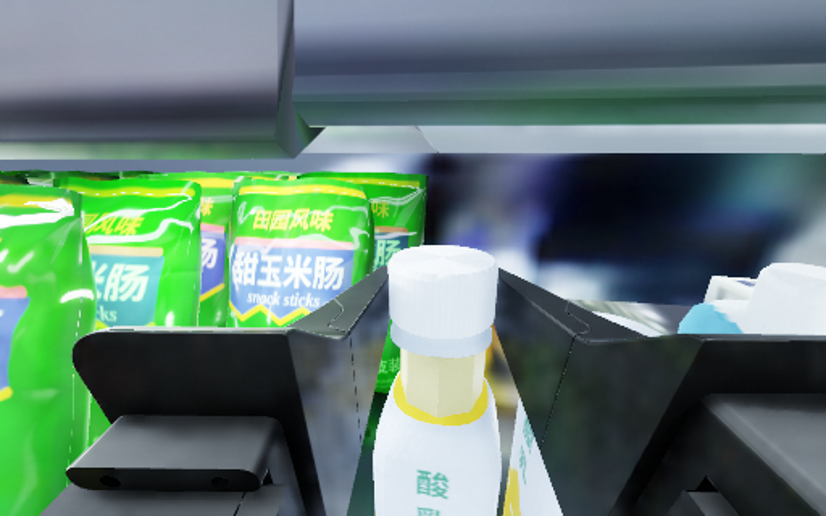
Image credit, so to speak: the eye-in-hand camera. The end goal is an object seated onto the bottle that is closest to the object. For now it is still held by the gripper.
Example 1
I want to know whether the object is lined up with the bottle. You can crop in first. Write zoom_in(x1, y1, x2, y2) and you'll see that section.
zoom_in(370, 230, 540, 400)
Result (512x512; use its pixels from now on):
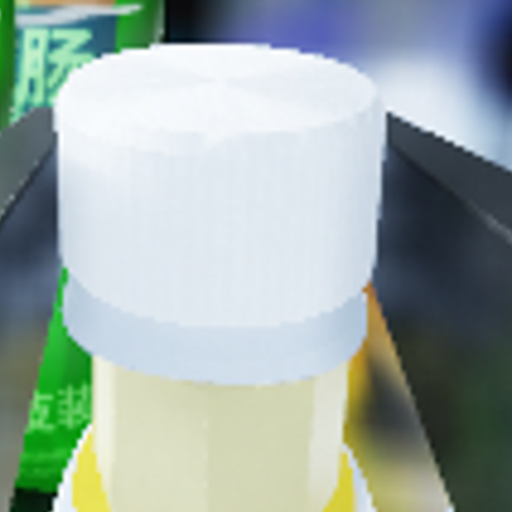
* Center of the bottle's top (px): (219, 312)
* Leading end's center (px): (213, 291)
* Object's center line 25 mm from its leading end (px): (218, 93)
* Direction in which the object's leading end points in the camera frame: [0.00, 0.96, 0.28]
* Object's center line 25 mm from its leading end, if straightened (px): (221, 93)
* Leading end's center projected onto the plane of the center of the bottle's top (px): (212, 311)

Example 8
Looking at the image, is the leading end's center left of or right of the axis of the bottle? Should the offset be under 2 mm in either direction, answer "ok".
ok

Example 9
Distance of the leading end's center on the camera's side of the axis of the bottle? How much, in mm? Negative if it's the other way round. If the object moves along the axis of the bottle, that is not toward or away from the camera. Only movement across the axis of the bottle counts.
-0.2

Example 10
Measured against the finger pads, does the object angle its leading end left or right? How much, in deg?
Right, 1°
